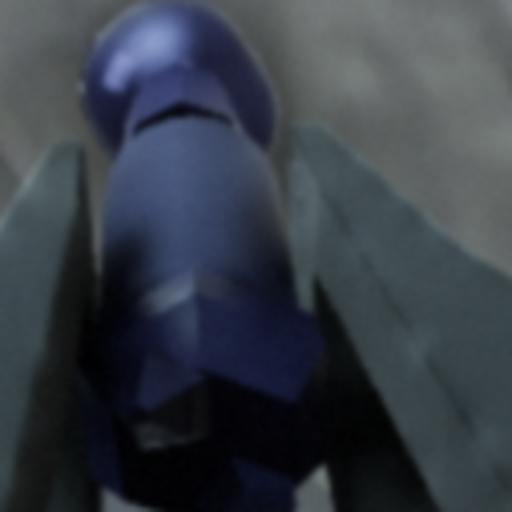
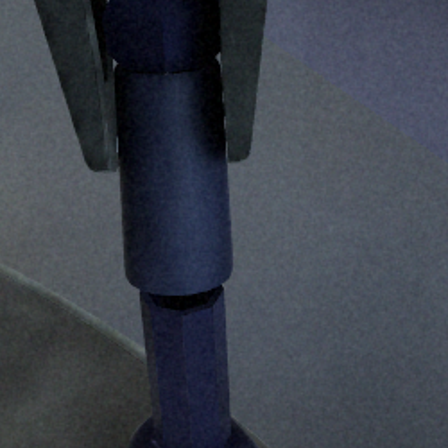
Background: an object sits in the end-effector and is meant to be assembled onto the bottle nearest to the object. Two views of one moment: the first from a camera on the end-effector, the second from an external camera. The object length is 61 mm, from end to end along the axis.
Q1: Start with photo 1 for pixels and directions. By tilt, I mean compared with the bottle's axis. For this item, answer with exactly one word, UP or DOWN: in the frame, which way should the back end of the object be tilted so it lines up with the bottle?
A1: UP
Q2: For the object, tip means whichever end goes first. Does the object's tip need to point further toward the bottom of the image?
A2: Yes
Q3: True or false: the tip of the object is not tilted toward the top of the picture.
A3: False
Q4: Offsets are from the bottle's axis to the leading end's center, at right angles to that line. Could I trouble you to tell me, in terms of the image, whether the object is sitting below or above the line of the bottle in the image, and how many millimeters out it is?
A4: Below, 3.3 mm
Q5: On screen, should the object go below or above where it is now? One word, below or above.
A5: above
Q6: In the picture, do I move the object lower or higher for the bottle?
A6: Move it higher in the picture.
